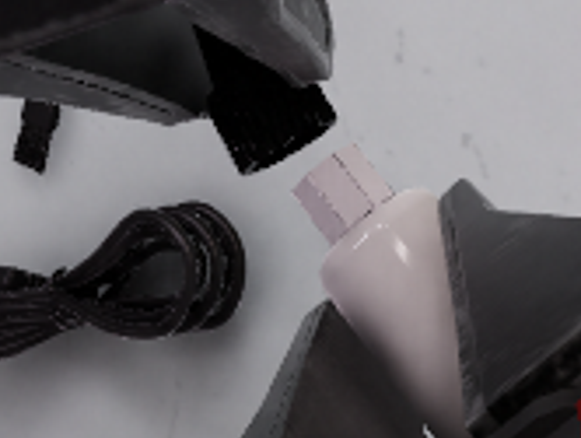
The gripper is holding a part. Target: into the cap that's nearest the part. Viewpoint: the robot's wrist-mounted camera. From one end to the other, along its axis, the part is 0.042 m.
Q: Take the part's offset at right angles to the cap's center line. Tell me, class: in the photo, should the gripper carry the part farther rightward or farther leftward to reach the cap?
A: It should carry it farther leftward.

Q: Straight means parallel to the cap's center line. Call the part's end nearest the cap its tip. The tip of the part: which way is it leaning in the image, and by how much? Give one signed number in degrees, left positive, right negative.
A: 8°

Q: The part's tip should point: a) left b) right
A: b

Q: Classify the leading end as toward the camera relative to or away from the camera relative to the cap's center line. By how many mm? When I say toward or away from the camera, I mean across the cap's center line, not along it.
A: Can't tell exactly from this view: probably between 6 mm toward and 10 mm away. A closer look or another angle would help.

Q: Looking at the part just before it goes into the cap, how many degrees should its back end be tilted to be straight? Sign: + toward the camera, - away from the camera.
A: -5°

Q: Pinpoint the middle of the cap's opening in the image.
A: (290, 148)

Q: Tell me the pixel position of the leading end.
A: (324, 169)

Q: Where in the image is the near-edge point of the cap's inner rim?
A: (287, 142)

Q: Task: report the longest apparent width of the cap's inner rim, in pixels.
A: 95 px

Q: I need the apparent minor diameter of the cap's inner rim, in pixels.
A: 12 px

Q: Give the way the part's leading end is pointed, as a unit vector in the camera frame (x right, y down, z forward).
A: [-0.62, -0.72, 0.30]

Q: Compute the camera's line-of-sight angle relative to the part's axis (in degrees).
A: 79°

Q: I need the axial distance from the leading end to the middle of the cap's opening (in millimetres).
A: 5 mm

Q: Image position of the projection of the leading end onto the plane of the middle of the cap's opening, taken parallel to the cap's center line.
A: (307, 138)

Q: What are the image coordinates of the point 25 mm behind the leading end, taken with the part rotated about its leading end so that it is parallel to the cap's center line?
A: (414, 329)
